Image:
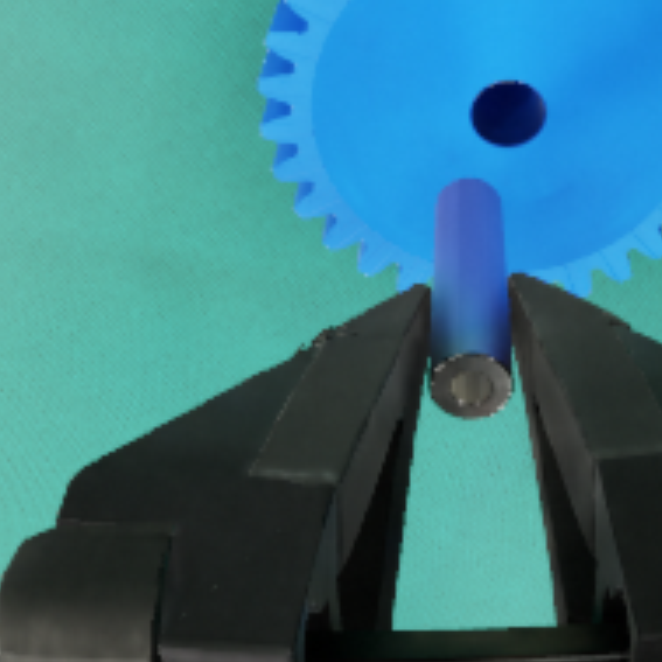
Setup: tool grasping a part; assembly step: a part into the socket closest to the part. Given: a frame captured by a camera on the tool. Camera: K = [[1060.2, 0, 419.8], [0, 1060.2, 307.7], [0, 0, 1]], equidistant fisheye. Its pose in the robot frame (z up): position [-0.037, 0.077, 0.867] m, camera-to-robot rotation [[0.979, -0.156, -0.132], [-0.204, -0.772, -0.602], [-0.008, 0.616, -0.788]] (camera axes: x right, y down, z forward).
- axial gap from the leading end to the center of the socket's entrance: 19.9 mm
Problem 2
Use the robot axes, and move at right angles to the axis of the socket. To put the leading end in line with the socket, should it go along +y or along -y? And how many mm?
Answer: +y, 6.8 mm
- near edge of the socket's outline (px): [505, 82]
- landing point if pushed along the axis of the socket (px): [465, 152]
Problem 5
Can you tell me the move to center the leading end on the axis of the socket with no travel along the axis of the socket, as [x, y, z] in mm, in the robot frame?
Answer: [9.7, 6.8, 0.0]
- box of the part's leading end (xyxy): [435, 176, 501, 234]
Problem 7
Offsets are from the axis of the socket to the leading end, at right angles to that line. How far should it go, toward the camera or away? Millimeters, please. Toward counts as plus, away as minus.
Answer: +7.6 mm
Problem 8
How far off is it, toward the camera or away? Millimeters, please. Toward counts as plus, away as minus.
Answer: -7.6 mm
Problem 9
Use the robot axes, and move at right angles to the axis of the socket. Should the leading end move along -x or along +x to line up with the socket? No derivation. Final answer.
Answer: +x
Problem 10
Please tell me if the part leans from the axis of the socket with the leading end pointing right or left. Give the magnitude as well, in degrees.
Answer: right, 1 degree
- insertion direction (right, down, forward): [0.01, -0.62, 0.79]
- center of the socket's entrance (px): [508, 114]
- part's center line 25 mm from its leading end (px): [469, 279]
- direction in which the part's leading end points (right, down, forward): [0.03, -0.56, 0.83]
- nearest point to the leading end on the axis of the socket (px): [515, 166]
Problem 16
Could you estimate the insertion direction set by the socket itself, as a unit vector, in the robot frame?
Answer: [0.00, 0.00, -1.00]
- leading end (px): [468, 206]
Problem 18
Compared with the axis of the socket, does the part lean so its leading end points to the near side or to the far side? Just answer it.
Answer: far side
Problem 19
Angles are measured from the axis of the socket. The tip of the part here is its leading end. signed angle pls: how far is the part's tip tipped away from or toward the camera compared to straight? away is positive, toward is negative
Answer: +4°
